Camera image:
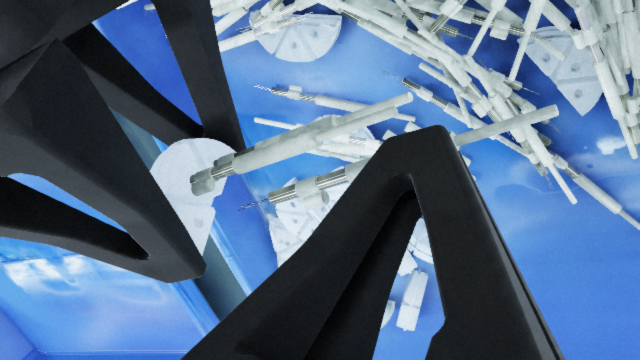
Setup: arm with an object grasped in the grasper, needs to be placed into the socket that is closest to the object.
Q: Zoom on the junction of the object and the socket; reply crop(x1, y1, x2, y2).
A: crop(180, 130, 370, 320)
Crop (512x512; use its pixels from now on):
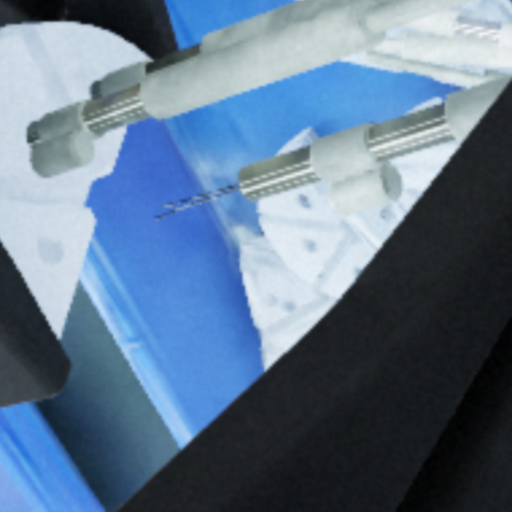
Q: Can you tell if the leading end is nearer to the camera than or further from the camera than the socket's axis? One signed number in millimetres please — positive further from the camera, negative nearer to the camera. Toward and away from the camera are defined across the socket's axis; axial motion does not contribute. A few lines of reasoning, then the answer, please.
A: Leading end at (158, 212), socket at (48, 248)
Gap along the axis ≈ 16.3 mm
Pushed straight in, it lands at (36, 248)
Its miss has a component of 11.1 px nearer to the camera
Scale that way ≈ 7.01 px/mm
Offset = 11.1 / 7.01 = 1.6 mm
Answer: -1.6
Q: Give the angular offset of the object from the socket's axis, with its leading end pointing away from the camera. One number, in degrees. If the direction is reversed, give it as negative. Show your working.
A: If it were straight, the object would be seen about 50° from end-on
It's seen about 54° from end-on
Its back end leans 54 - 50 = 4° further from the camera, so its leading end points nearer to the camera
Answer: -4
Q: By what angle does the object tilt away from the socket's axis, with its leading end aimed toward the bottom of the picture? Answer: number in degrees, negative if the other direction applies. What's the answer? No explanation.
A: 1
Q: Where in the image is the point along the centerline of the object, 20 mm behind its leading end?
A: (332, 158)
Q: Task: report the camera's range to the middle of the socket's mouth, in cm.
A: 17.4 cm
